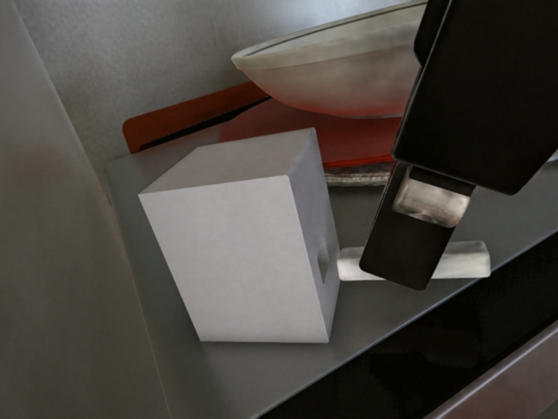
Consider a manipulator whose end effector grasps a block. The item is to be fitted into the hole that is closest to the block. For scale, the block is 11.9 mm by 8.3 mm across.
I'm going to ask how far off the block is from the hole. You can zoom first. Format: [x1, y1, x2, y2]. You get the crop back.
[280, 170, 490, 380]
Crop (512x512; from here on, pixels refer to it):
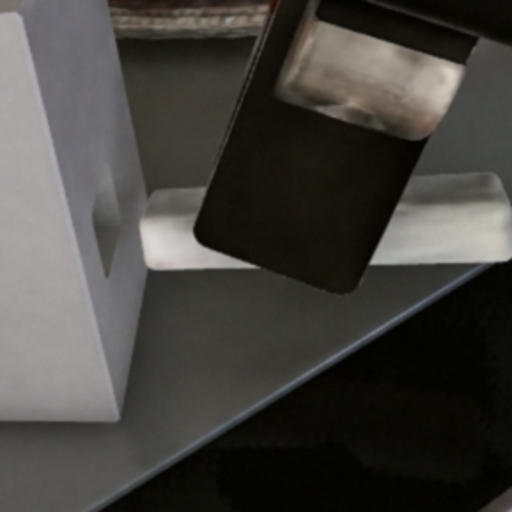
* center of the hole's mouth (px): (107, 218)
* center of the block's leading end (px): (147, 229)
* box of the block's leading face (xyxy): [135, 187, 158, 273]
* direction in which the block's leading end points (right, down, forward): [-0.93, 0.09, 0.35]
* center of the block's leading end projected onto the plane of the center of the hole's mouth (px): (113, 230)
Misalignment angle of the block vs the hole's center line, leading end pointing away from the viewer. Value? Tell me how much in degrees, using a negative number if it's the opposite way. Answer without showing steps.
2
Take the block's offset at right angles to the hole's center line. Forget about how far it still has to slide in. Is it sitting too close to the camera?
No
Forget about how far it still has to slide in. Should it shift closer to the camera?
Yes
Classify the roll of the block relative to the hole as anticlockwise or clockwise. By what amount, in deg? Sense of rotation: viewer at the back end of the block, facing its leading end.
clockwise, 10°
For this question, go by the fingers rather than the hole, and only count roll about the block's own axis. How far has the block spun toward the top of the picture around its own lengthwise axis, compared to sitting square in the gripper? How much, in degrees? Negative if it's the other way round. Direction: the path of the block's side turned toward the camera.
2
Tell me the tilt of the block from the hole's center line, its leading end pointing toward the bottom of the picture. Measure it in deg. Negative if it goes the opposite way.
-1
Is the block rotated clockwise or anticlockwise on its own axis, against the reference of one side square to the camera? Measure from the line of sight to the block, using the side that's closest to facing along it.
anticlockwise
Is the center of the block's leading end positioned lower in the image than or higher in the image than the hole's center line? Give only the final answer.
lower
